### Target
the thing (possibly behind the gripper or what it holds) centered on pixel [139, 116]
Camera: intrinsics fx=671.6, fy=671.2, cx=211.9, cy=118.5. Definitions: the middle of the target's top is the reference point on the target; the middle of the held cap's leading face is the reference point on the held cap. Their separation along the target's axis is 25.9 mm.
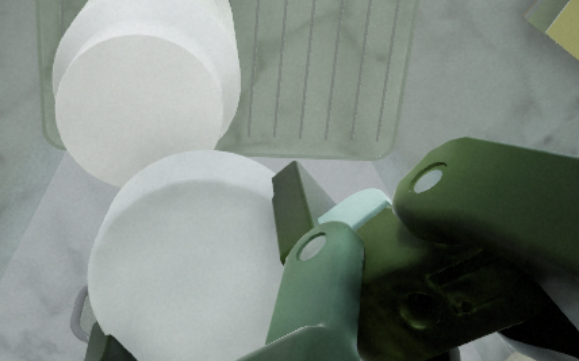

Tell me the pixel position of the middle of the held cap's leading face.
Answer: (207,251)
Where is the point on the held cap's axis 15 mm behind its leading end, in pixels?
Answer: (204,286)
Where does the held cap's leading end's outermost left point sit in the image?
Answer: (100,239)
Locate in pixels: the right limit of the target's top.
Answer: (223,124)
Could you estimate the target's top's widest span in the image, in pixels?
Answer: 169 px
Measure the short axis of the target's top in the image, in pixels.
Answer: 153 px
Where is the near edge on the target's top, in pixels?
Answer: (145,34)
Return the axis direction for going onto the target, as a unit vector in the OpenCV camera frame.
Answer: [-0.01, -0.38, 0.92]
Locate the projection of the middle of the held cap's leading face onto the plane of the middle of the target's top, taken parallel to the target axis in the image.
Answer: (207,194)
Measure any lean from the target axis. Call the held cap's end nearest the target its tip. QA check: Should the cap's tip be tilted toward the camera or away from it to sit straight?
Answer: The tip should be tilted 6° toward the camera.
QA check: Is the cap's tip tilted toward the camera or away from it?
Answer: The tip is tilted 6° away from the camera.
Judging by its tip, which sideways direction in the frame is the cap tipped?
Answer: Right
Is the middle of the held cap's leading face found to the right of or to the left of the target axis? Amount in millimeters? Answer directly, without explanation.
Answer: right, 19 mm
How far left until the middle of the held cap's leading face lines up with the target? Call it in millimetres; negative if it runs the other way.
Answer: 19
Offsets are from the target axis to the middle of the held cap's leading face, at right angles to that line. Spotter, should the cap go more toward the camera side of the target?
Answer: Yes
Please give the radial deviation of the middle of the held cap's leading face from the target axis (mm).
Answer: 27 mm
